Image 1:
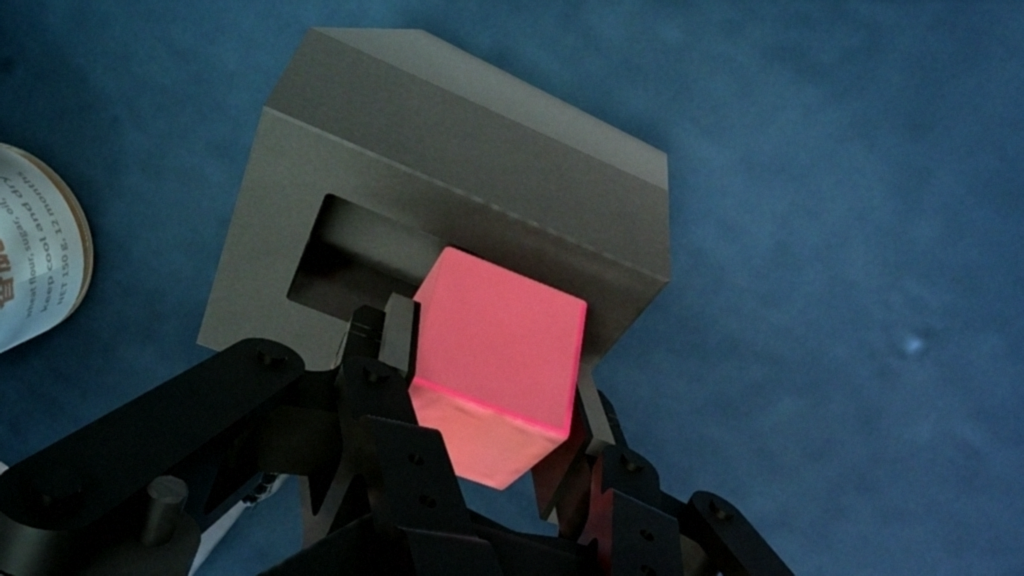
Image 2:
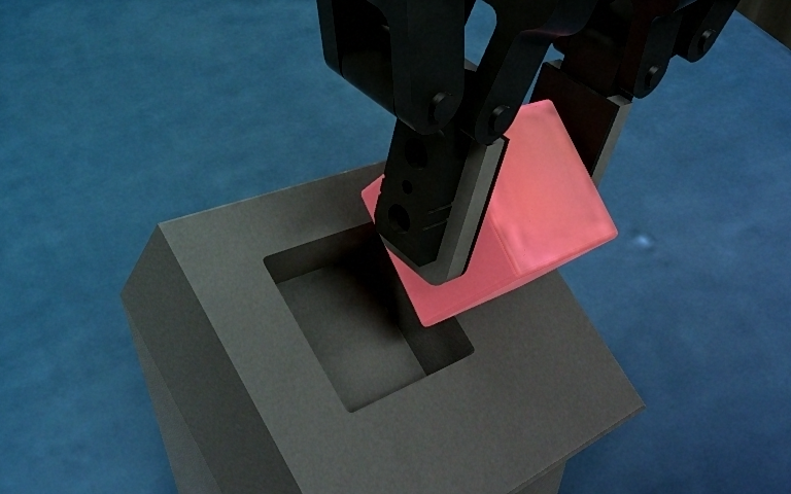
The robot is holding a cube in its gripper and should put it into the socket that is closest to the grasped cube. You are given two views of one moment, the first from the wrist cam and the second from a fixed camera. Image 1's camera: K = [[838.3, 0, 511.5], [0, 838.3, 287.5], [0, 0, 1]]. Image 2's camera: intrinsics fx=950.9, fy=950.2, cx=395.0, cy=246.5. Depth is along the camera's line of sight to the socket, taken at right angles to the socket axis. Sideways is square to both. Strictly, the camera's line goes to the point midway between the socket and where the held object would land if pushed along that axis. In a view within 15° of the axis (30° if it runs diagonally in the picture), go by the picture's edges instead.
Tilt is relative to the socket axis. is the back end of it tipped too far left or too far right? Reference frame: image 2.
right

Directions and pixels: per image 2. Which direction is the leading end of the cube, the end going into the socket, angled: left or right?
left

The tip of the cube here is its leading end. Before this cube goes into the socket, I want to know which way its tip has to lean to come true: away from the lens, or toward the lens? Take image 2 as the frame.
Toward the lens

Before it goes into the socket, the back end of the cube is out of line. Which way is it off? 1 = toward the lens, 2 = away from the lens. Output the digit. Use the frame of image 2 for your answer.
1

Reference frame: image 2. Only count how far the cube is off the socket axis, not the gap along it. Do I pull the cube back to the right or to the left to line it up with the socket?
left

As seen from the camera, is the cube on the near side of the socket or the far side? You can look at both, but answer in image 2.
far

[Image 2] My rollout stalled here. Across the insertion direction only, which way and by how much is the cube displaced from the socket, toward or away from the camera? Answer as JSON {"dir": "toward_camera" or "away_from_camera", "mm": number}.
{"dir": "away_from_camera", "mm": 27.4}

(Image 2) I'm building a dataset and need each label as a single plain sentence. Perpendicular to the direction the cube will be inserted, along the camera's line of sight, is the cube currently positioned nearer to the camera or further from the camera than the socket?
It is positioned further from the camera.
